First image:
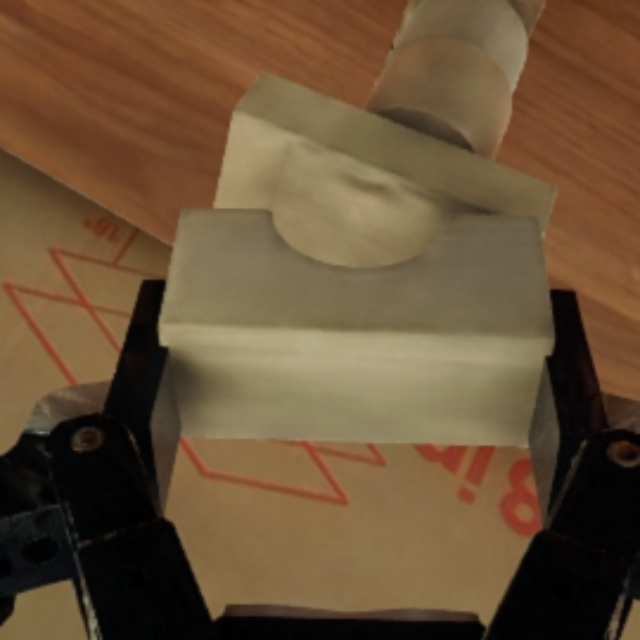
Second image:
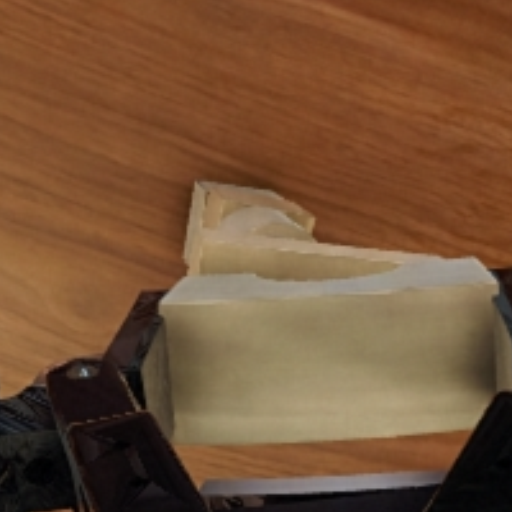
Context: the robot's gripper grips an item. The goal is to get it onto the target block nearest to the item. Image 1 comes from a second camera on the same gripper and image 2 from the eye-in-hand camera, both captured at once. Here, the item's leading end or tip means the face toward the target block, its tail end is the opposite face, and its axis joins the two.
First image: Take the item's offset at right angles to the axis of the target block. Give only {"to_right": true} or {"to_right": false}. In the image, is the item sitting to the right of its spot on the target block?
{"to_right": true}

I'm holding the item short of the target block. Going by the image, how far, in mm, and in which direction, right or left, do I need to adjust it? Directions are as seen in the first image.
1.6 mm, left

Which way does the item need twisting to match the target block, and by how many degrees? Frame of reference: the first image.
Clockwise, 13°

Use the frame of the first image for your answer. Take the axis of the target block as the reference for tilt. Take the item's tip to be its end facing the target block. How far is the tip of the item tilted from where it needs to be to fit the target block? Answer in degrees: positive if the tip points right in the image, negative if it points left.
-16°

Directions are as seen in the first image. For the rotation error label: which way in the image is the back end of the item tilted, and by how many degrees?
Right, 16°
